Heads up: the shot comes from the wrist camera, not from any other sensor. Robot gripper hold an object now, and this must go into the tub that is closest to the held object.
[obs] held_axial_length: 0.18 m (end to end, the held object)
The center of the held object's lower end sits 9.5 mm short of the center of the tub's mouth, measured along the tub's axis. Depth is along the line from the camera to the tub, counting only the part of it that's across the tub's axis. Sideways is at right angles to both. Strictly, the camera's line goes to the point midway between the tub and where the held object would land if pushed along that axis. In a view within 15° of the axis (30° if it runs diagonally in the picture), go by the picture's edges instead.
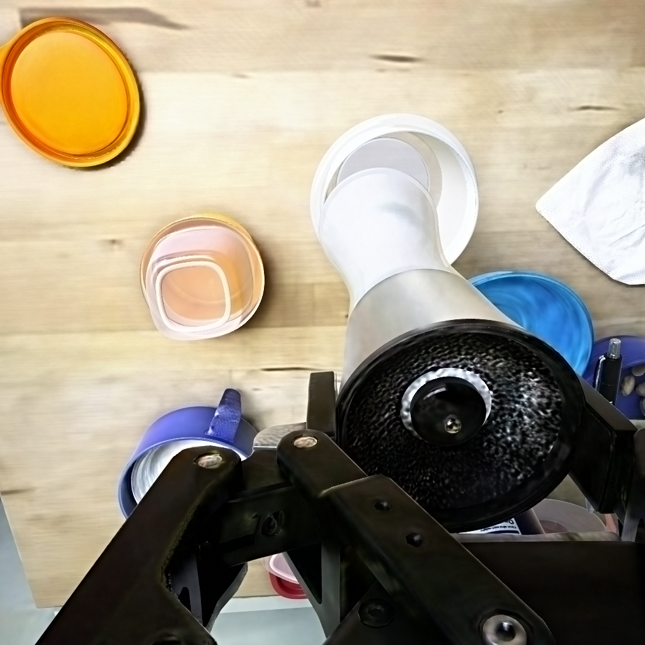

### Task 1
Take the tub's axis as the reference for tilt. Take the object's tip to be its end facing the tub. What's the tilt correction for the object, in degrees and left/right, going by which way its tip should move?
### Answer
1.8° left
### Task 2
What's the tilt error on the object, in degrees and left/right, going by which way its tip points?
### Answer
1.8° right
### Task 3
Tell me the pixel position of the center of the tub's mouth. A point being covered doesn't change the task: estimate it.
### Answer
[400, 212]
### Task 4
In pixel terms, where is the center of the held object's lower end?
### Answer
[378, 227]
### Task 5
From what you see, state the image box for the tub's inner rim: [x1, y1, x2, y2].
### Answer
[324, 131, 476, 285]
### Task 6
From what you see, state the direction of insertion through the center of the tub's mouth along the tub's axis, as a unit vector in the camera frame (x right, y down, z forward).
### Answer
[-0.05, -0.42, 0.90]
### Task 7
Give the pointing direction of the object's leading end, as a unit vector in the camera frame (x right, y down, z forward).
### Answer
[-0.02, -0.43, 0.90]
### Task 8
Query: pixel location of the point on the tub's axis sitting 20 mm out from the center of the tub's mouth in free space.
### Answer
[407, 222]
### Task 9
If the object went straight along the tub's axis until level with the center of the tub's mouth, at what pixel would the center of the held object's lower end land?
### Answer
[375, 222]
